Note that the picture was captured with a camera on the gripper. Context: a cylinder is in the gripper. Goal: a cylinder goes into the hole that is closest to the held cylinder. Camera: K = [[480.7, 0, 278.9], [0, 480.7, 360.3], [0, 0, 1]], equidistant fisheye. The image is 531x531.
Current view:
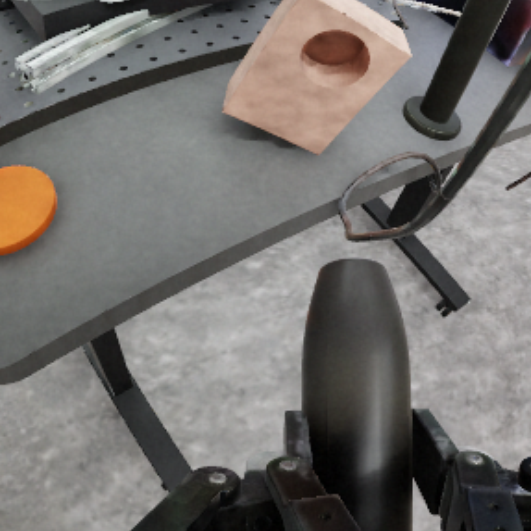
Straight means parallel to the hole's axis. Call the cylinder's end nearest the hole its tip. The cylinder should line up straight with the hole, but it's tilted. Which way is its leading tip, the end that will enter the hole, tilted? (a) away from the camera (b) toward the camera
b

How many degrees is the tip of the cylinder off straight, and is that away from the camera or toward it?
15°, toward the camera
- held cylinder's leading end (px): [352, 268]
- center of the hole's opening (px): [334, 59]
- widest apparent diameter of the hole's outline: 70 px
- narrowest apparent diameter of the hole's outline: 58 px
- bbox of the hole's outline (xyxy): [299, 30, 369, 87]
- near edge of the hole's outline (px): [331, 29]
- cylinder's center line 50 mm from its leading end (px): [355, 401]
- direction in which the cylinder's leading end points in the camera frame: [0.01, -0.99, 0.17]
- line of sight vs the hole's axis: 29°
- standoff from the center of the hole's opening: 153.0 mm
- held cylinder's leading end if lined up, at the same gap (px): [350, 265]
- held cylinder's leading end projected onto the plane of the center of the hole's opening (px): [336, 62]
